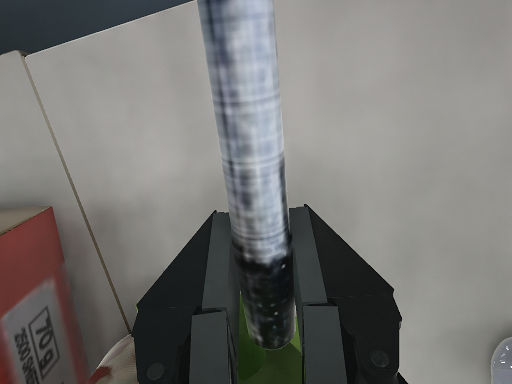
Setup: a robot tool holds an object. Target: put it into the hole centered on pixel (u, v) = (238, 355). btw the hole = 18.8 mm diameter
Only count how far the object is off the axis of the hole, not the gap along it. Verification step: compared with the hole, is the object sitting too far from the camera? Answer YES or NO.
YES

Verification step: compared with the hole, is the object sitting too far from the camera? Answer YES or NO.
YES

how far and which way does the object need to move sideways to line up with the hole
13.0 mm left

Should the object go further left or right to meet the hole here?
left

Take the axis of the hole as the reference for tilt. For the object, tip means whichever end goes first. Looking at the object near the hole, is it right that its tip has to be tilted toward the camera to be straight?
No
